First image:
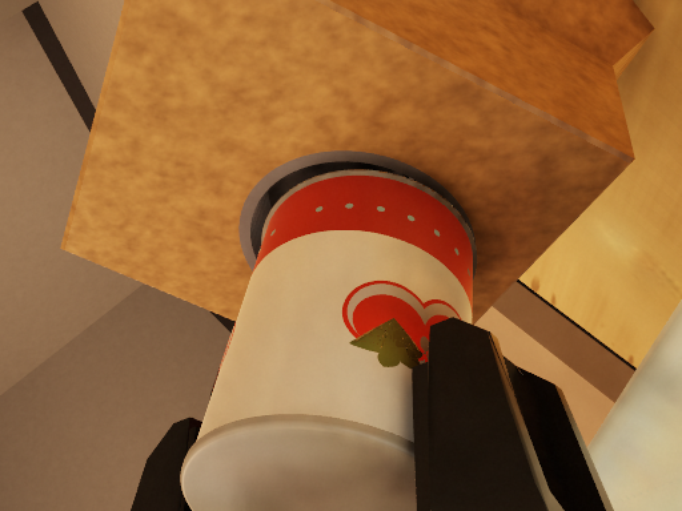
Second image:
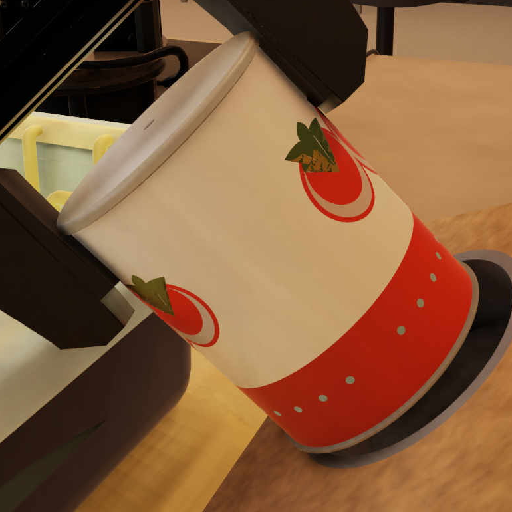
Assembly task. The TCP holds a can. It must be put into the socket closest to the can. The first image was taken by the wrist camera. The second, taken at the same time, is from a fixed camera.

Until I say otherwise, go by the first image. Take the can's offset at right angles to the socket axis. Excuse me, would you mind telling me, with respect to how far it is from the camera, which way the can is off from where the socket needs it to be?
Too near the camera
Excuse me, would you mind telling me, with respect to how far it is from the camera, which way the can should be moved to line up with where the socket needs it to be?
Farther from the camera
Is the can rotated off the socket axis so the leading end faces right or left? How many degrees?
Left, 1°
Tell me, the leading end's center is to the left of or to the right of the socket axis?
Right
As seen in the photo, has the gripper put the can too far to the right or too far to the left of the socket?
It has put it too far to the right.
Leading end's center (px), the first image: x=367, y=256
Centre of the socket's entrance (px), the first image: x=355, y=249
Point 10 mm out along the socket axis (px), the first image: x=348, y=281
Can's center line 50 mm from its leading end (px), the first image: x=332, y=461
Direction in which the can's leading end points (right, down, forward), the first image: [0.14, -0.67, 0.72]
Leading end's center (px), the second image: x=377, y=352
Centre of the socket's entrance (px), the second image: x=406, y=352
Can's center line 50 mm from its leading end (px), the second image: x=188, y=164
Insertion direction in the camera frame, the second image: [0.67, 0.68, 0.29]
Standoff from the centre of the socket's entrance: 0.0040 m
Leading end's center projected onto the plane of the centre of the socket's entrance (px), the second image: x=391, y=366
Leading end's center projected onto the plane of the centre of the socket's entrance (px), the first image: x=369, y=244
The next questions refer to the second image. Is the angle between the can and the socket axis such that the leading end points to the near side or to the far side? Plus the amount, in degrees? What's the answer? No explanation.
0°
